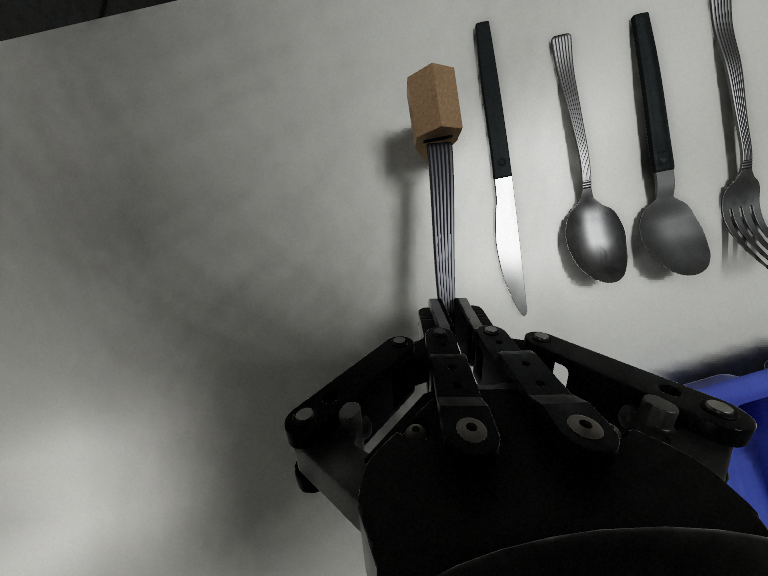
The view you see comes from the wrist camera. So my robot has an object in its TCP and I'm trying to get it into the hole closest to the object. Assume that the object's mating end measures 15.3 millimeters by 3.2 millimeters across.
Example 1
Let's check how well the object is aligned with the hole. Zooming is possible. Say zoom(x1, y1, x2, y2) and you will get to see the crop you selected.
zoom(380, 130, 510, 260)
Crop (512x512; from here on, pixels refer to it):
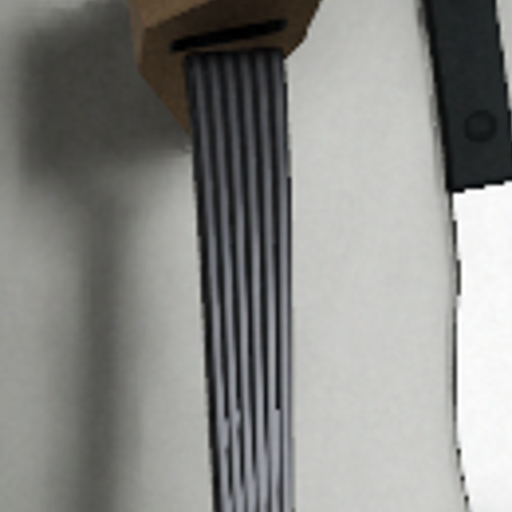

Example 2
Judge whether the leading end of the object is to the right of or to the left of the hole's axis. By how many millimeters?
0 mm

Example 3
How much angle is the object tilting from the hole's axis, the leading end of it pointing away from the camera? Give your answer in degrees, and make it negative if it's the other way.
+8

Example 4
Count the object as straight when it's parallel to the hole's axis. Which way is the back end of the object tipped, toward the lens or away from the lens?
Toward the lens

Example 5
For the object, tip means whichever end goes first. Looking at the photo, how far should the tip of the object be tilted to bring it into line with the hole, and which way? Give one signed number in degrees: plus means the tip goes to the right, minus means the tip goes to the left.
-6°

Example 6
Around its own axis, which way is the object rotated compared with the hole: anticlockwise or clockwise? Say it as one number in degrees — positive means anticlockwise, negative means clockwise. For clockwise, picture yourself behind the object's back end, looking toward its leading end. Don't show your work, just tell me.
-1

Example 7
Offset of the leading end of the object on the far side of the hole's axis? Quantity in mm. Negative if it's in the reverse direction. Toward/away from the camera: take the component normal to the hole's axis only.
0
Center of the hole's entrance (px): [227, 35]
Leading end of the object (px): [233, 49]
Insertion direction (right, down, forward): [-0.16, -0.99, -0.05]
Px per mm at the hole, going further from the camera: 2.7
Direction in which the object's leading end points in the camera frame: [-0.03, -1.00, 0.06]
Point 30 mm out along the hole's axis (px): [257, 231]
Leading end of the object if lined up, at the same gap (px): [230, 51]
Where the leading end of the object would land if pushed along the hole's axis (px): [230, 33]
